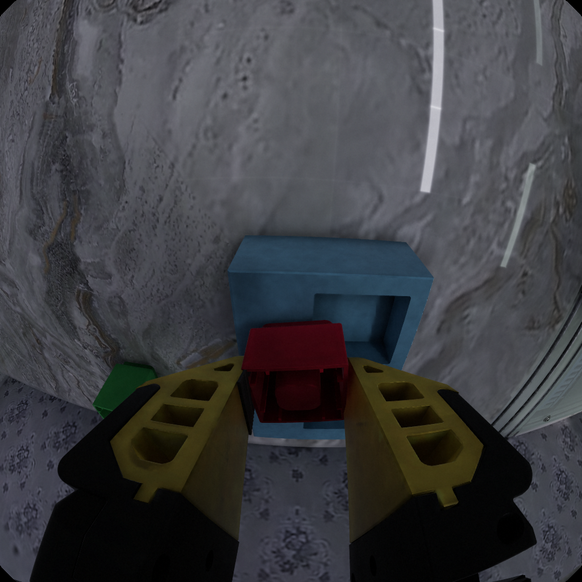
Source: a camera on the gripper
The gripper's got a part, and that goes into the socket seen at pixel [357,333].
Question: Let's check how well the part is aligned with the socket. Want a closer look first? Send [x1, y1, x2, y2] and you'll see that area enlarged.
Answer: [130, 240, 460, 570]
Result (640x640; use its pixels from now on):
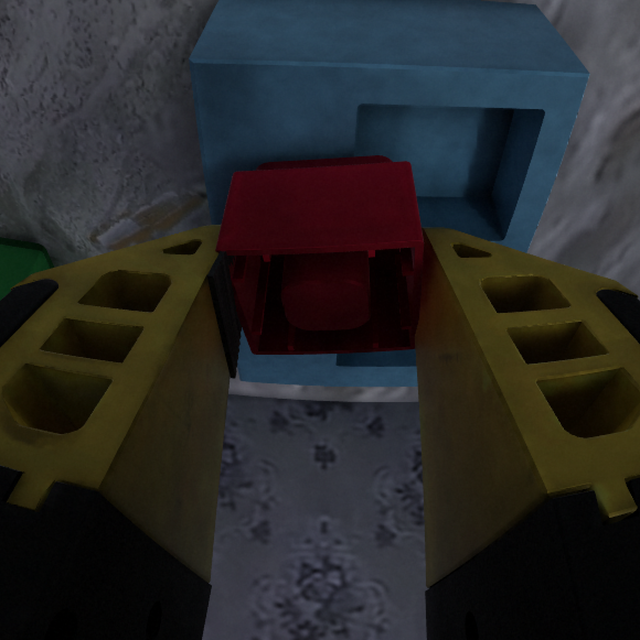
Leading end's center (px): [328, 208]
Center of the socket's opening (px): [441, 181]
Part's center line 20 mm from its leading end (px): [327, 287]
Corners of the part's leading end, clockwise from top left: [252, 161], [394, 152], [395, 248], [273, 254]
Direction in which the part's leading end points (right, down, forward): [0.04, -0.54, 0.84]
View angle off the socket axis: 43°
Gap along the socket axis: 1 mm
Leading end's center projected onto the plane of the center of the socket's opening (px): [329, 203]
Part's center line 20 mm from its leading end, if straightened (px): [326, 287]
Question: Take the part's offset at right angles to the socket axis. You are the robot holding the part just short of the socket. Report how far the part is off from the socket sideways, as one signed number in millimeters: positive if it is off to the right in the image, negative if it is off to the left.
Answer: -23 mm
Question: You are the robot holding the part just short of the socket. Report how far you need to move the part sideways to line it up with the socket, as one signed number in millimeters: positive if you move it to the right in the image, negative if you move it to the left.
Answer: +23 mm
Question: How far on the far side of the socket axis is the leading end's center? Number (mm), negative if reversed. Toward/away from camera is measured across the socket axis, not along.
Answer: +3
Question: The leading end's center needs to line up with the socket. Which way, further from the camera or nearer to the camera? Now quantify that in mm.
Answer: Nearer, 3 mm
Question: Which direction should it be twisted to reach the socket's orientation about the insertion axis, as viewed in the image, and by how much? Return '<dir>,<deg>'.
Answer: clockwise,7
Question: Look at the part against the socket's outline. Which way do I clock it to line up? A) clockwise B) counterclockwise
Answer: A
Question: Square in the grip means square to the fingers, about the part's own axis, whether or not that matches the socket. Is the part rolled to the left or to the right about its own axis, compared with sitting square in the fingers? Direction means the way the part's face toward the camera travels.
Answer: Left
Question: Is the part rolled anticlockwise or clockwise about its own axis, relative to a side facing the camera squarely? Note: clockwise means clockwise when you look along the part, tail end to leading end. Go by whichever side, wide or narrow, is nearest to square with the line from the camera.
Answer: Anticlockwise
